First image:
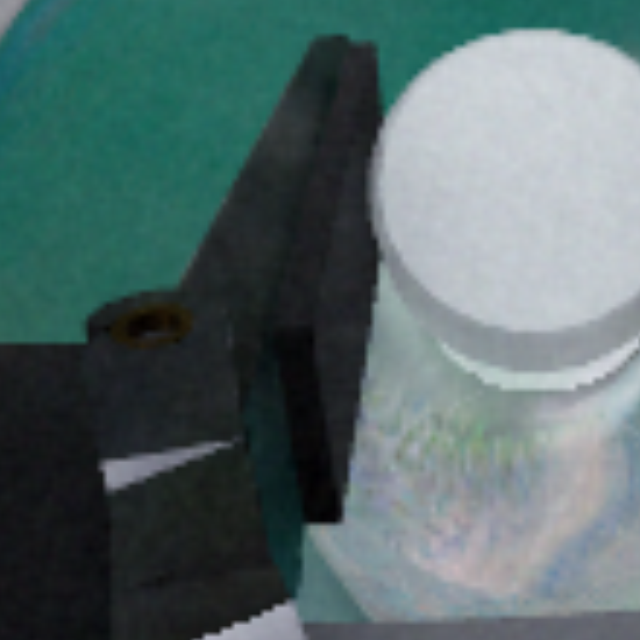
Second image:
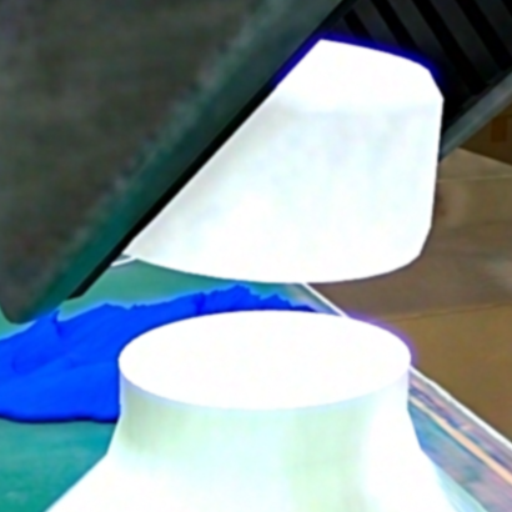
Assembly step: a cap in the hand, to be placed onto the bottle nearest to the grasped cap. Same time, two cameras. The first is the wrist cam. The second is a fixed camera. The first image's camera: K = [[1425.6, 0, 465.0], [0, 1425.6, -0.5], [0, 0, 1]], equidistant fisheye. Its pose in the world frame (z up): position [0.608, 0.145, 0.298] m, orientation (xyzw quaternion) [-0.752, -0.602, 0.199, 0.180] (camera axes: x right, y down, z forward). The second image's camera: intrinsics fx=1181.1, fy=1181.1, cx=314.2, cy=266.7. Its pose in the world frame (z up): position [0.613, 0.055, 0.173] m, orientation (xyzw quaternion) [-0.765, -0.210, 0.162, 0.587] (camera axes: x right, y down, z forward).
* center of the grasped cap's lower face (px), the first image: x=536, y=221
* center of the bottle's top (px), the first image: x=540, y=275
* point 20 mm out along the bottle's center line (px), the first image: x=534, y=214
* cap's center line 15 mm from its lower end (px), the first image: x=534, y=184
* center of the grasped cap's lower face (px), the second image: x=252, y=223
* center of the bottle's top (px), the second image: x=265, y=354
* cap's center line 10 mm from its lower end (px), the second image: x=260, y=127
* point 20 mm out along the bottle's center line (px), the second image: x=262, y=164
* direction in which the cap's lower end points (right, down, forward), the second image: [-0.10, 0.94, 0.32]
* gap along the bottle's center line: 13.7 mm
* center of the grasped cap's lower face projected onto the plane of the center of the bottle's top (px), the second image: x=254, y=350
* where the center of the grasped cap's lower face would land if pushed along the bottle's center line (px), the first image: x=540, y=262

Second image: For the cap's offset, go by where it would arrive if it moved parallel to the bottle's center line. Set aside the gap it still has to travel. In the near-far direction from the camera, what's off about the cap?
It's too far from the camera.

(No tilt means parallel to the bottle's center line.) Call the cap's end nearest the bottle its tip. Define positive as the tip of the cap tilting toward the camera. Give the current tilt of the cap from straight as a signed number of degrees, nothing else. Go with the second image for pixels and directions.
-4

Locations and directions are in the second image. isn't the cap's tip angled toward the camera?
no

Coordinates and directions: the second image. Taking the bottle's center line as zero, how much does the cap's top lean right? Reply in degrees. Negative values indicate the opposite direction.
6

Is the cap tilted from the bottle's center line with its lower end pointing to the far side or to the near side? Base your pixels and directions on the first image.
far side

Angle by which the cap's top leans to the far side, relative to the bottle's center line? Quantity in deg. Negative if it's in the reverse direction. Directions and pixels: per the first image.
-7

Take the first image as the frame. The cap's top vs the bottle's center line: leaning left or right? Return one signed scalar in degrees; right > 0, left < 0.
1
